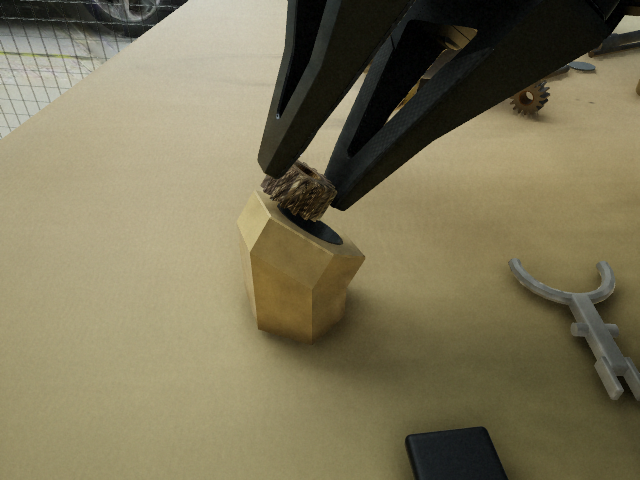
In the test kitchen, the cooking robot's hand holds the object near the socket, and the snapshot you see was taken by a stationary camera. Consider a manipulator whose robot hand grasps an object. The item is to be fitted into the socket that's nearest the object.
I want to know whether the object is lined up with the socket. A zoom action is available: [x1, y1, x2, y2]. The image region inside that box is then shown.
[150, 70, 360, 280]
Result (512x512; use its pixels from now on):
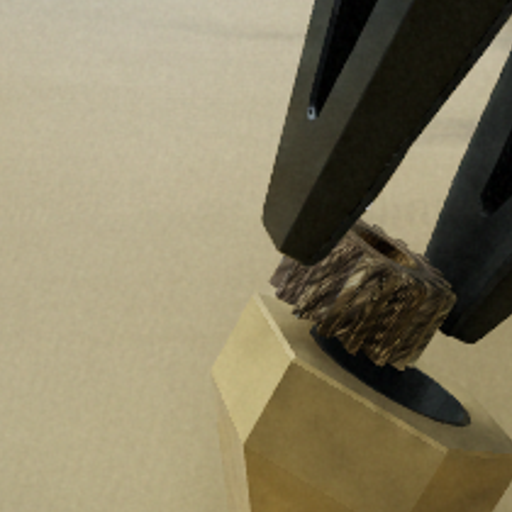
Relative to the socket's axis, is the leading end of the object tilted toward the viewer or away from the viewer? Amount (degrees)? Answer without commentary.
4 deg away
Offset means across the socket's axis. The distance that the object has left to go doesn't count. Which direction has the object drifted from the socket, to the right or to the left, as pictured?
It has drifted to the left.
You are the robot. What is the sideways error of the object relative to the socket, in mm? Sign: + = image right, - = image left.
-9 mm
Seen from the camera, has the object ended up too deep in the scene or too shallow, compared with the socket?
Too shallow
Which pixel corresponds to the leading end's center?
(343, 321)
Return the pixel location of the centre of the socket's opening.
(391, 374)
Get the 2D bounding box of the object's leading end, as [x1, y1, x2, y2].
[269, 274, 414, 370]
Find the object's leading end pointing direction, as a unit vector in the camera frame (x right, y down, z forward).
[-0.52, 0.80, 0.31]
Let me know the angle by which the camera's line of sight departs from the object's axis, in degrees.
74
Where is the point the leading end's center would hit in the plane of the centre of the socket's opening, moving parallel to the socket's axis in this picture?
(330, 344)
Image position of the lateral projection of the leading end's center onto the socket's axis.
(404, 351)
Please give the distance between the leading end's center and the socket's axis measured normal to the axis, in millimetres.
9
